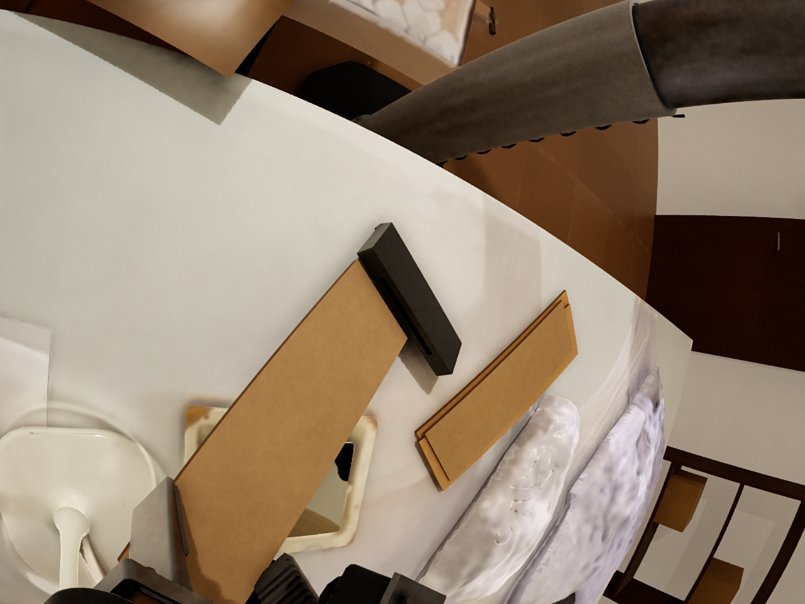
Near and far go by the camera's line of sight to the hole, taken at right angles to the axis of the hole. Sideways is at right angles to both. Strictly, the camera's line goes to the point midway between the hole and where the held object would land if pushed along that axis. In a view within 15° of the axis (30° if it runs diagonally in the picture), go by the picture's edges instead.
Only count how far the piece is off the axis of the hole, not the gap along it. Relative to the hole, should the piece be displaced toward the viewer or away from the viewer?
Away from the viewer
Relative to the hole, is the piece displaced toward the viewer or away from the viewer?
Toward the viewer
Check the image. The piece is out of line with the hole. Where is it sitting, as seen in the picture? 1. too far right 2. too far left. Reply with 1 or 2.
2
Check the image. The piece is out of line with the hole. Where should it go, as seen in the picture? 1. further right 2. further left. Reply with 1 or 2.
1
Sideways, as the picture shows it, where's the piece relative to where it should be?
Too far left
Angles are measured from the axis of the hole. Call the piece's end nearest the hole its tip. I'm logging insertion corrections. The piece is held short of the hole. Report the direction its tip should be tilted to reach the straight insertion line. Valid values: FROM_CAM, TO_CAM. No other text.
FROM_CAM
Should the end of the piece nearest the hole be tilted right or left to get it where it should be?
left
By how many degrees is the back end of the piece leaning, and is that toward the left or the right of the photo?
4°, toward the left.
